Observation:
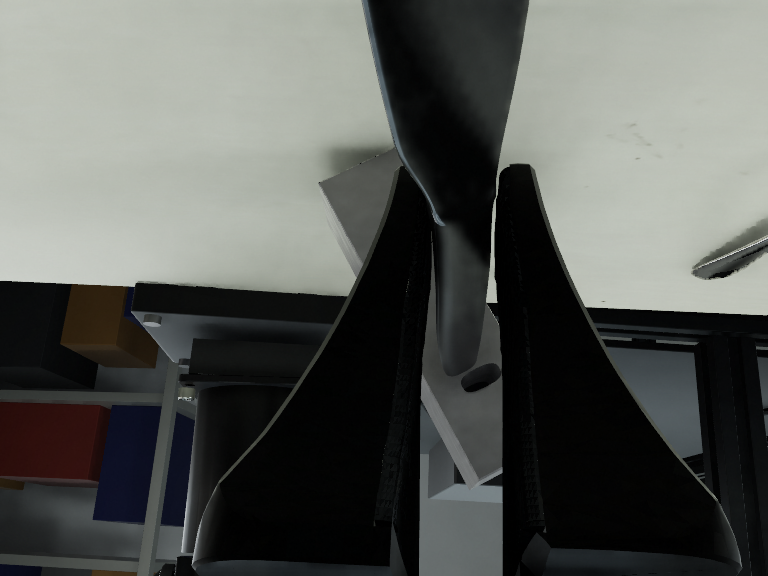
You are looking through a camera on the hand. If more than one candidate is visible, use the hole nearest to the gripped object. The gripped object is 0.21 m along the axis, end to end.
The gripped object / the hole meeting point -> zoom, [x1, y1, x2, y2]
[400, 300, 530, 430]
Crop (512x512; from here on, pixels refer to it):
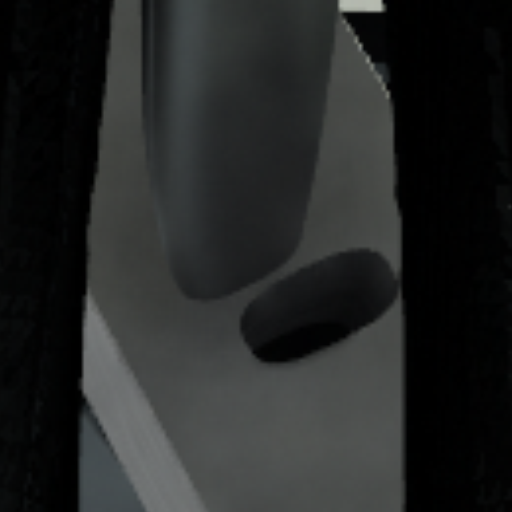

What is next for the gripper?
Swing the gripped object's tail end 4° to the right, pivoting on its leading end. Shift the gripped object 6.4 mm to the right and 2.3 mm toward the bottom of the picture. Then slide it straight in.
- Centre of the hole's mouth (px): x=319, y=305
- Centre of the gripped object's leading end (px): x=235, y=259
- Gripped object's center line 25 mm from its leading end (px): x=236, y=169
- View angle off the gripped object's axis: 13°

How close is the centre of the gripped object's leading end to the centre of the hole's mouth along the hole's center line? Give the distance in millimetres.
Unclear from nearly end-on: about 0 to 12 mm. A side view would help.
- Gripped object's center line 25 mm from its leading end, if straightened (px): x=261, y=169
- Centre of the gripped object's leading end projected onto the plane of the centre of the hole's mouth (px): x=230, y=275
